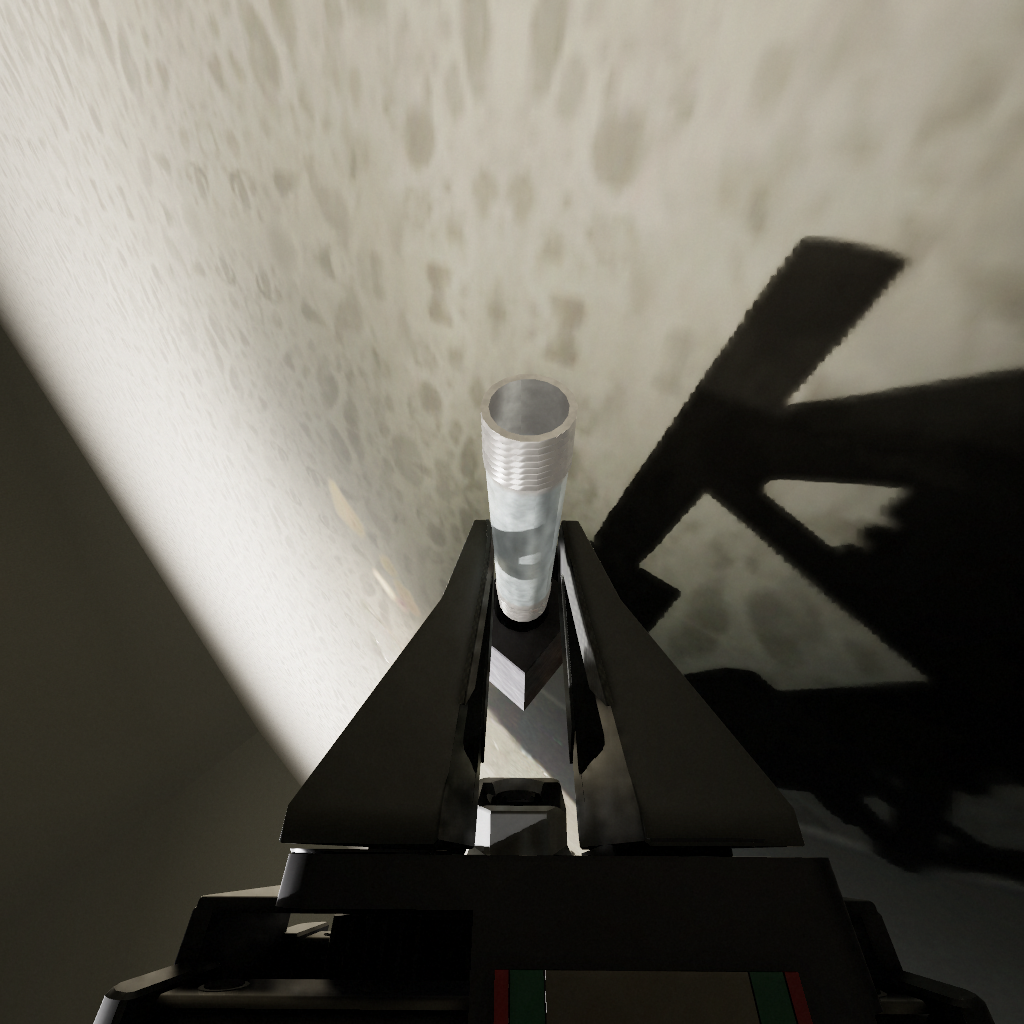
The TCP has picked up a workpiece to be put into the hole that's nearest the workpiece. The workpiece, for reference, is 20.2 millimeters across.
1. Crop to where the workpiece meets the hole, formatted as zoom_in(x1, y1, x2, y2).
zoom_in(410, 450, 670, 710)
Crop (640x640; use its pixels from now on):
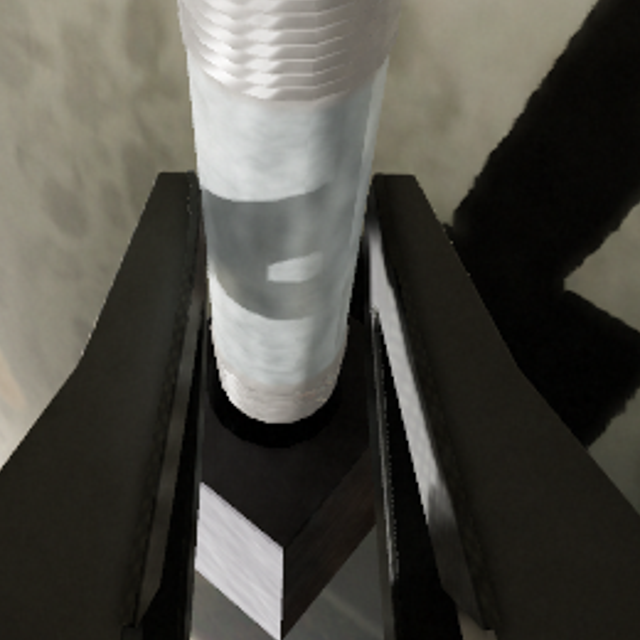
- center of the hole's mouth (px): (274, 382)
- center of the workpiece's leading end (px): (278, 365)
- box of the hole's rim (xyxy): [207, 323, 342, 447]
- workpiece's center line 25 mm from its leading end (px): (280, 296)
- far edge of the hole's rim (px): (275, 322)
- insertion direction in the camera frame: [0.01, 0.64, 0.77]
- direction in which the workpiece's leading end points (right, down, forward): [0.01, 0.55, 0.84]
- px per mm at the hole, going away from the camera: 5.7
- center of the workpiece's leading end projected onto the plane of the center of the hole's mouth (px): (278, 373)
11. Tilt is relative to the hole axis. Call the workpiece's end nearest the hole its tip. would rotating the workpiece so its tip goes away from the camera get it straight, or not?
no
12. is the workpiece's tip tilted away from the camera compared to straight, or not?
yes
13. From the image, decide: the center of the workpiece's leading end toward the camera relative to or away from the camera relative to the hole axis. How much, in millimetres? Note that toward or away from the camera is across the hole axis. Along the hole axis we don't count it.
1.6 mm away
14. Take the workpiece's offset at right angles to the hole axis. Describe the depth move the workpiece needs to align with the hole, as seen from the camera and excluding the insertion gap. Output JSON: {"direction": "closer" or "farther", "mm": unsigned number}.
{"direction": "closer", "mm": 1.6}
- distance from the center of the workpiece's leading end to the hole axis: 1.7 mm
